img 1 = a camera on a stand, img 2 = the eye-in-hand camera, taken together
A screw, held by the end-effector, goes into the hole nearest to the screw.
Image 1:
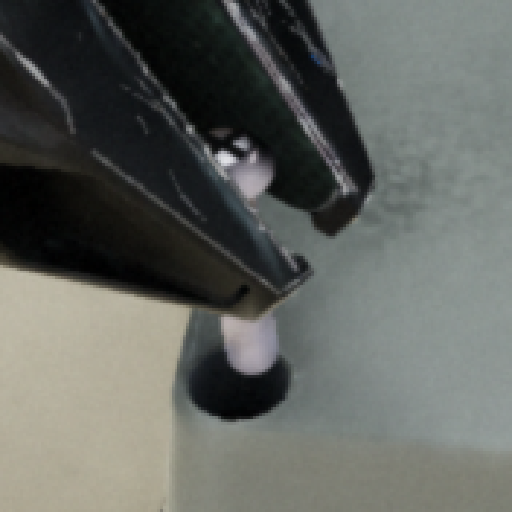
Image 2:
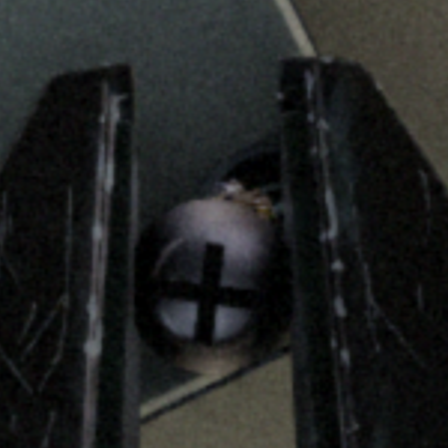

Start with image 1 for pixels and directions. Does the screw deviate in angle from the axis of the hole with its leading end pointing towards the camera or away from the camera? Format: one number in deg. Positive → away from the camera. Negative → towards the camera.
-4
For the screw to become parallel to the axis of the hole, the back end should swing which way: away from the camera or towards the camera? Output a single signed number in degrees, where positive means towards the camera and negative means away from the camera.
4
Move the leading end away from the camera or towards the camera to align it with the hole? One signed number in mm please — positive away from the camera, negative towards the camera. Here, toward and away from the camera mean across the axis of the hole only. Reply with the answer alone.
-1.4
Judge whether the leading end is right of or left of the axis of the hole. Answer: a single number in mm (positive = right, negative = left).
1.1
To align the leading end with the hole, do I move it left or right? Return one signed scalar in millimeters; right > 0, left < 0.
-1.1
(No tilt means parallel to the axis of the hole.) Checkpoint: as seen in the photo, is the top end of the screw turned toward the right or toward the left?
left
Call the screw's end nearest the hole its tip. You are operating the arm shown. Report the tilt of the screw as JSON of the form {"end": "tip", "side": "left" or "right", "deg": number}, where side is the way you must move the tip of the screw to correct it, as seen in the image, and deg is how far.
{"end": "tip", "side": "left", "deg": 7}
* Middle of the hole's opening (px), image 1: [239, 378]
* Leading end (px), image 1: [254, 360]
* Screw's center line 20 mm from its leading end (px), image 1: [227, 184]
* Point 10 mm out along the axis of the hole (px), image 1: [241, 301]
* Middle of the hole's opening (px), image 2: [271, 223]
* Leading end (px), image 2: [235, 219]
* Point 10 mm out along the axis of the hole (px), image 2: [262, 221]
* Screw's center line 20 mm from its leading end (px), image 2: [214, 279]
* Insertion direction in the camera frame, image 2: [0.07, 0.10, 0.99]
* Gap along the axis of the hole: 0.7 mm
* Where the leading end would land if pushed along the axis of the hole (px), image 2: [236, 219]
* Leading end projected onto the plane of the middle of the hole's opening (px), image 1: [254, 366]
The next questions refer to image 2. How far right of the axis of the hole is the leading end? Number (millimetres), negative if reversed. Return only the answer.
-1.8
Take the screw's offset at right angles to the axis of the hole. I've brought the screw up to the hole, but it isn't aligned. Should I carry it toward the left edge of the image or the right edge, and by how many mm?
The right edge, 1.8 mm
